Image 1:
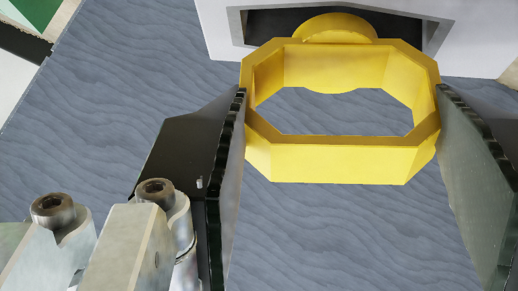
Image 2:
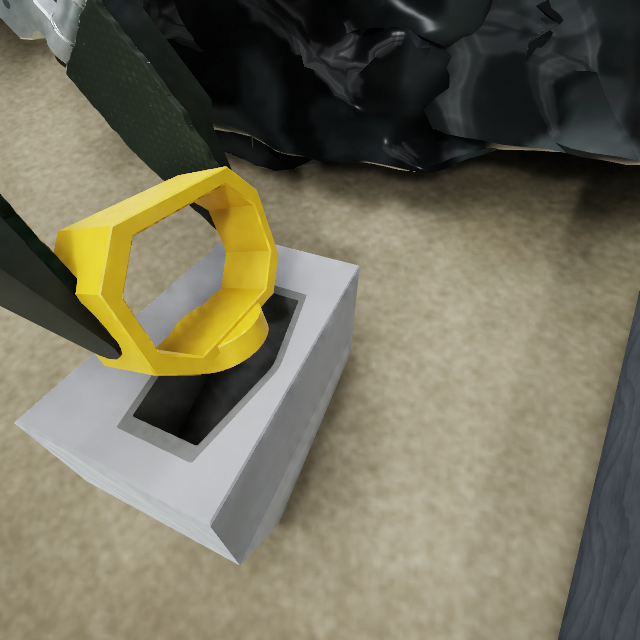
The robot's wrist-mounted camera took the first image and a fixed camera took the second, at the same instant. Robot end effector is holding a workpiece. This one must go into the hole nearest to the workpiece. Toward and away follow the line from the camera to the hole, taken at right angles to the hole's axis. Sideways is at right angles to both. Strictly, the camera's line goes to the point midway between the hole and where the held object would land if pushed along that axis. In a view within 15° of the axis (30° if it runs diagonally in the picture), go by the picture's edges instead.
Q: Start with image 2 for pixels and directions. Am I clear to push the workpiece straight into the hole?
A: No. Swing the workpiece's rear end 9° to the right and 15° toward the viewer, pivoting on its leading end. Then slide it straight in.
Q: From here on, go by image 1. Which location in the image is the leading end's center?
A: (333, 46)
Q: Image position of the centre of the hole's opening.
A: (335, 34)
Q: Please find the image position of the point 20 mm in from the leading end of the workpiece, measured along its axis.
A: (336, 102)
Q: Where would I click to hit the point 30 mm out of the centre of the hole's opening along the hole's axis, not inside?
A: (329, 136)
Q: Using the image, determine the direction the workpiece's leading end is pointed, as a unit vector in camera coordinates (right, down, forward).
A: [0.04, -0.82, 0.57]
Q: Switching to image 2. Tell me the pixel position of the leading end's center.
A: (225, 341)
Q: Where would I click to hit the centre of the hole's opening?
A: (227, 349)
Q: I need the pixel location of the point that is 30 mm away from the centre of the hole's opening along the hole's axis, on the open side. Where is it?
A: (202, 258)
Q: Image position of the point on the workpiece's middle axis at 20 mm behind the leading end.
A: (192, 276)
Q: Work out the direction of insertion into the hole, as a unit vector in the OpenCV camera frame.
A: [-0.01, 0.70, 0.71]
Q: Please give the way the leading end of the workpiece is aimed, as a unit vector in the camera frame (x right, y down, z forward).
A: [0.24, 0.80, 0.56]
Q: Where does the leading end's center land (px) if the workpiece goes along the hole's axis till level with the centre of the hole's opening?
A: (227, 350)
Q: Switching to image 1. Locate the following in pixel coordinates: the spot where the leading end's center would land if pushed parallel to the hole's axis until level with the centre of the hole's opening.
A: (334, 34)
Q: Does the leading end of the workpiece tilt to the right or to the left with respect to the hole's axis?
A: left
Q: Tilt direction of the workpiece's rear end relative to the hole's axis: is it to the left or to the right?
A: right
